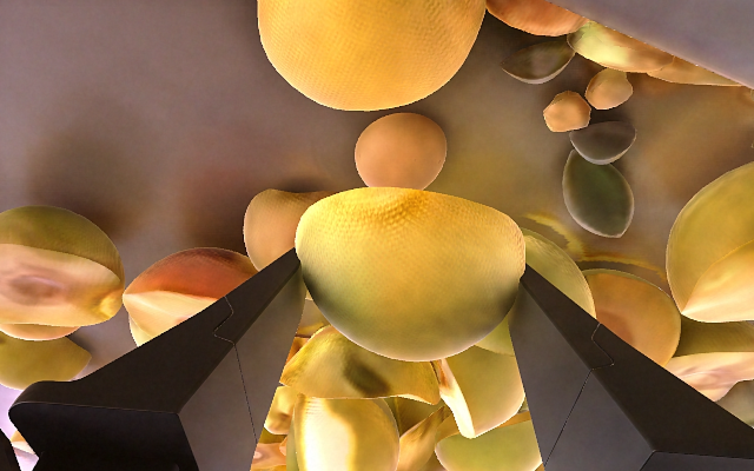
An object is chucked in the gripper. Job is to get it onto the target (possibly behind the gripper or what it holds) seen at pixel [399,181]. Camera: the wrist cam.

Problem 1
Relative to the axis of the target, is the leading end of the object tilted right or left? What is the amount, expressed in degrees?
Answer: right, 1°
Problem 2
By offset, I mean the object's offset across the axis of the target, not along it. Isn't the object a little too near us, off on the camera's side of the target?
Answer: Yes
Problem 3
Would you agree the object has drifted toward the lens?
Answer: Yes
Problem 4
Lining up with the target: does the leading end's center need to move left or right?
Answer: left
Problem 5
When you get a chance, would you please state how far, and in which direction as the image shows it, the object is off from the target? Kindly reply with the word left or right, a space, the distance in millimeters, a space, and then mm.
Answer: right 3.2 mm
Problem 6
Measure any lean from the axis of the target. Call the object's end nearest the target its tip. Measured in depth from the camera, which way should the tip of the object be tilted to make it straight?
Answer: Away from the camera
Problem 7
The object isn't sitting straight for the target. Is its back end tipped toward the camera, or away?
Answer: Away
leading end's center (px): (407, 248)
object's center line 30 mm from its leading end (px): (403, 347)
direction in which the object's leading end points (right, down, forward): [0.07, -0.83, 0.55]
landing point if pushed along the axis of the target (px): (409, 176)
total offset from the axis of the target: 4.1 mm
